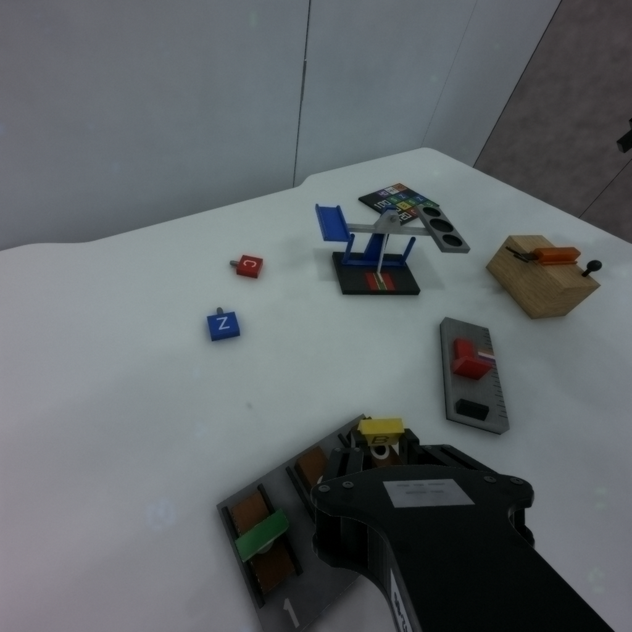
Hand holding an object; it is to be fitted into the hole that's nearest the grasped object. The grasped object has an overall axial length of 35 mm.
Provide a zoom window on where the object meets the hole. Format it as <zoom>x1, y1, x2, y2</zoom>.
<zoom>320, 370, 420, 470</zoom>
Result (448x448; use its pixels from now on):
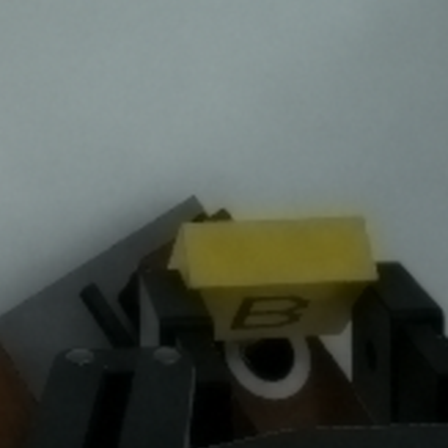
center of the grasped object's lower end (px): [240, 331]
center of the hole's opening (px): [267, 352]
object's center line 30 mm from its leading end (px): [272, 263]
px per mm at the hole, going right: 6.1
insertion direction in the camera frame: [-0.15, 0.65, 0.74]
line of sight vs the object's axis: 20 deg
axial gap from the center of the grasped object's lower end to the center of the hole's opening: 2.0 mm
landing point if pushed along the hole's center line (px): [236, 335]
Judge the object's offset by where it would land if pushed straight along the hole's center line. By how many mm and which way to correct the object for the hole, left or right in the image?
4.8 mm right
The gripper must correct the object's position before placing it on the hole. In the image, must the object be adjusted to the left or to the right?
To the right
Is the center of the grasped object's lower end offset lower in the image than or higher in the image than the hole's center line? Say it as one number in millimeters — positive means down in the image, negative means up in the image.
-2.3
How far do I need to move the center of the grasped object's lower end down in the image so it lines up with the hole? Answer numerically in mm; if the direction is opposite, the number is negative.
2.3
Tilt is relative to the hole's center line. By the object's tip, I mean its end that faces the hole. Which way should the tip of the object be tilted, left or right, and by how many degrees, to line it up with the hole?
Left, 9 degrees
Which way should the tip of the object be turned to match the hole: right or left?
Left
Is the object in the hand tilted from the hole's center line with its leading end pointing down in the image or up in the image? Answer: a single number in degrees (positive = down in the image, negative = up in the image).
-1
